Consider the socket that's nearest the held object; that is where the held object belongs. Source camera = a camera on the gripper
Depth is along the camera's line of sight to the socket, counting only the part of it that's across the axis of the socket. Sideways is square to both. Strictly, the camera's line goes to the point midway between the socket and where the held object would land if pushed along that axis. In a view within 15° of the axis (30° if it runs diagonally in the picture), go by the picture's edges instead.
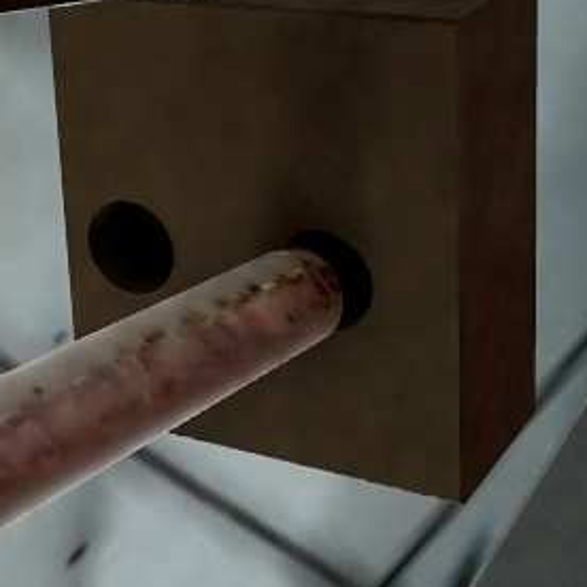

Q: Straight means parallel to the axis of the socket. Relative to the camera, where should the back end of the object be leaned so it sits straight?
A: Away from the camera
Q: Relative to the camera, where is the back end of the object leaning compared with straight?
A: Toward the camera
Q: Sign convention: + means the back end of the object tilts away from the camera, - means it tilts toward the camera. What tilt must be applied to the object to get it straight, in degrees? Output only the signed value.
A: +8
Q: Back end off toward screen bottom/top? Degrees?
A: Toward screen top, 6°
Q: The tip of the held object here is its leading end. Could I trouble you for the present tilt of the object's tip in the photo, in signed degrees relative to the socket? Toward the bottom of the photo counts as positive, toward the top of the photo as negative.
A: +6°
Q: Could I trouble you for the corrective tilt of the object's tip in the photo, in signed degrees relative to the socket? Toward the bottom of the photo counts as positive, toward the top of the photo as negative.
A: -6°
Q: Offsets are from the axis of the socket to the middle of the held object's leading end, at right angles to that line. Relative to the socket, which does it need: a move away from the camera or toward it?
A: toward
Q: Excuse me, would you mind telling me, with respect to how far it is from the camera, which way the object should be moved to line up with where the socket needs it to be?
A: Nearer the camera
